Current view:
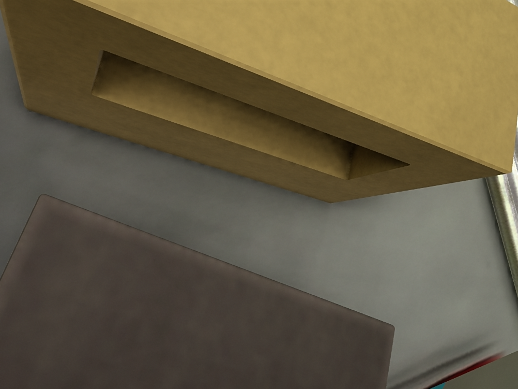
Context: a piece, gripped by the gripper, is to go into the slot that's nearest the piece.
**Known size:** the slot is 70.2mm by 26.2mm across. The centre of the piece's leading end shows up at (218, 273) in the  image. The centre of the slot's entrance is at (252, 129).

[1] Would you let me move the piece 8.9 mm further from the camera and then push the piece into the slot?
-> Not yet. Swing the piece's tail end 4° to the right and 9° further from the camera, pivoting on its leading end. Then make that move, and push it straight in.
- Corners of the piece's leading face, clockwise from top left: (40, 190), (397, 325), (325, 323), (36, 220)
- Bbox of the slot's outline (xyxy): [90, 48, 411, 180]
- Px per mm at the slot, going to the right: 4.4
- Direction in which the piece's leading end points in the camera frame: [0.26, -0.90, 0.35]
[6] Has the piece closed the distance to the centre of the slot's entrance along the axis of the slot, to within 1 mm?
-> No
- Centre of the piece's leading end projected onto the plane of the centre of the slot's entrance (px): (254, 115)
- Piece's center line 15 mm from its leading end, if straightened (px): (201, 352)
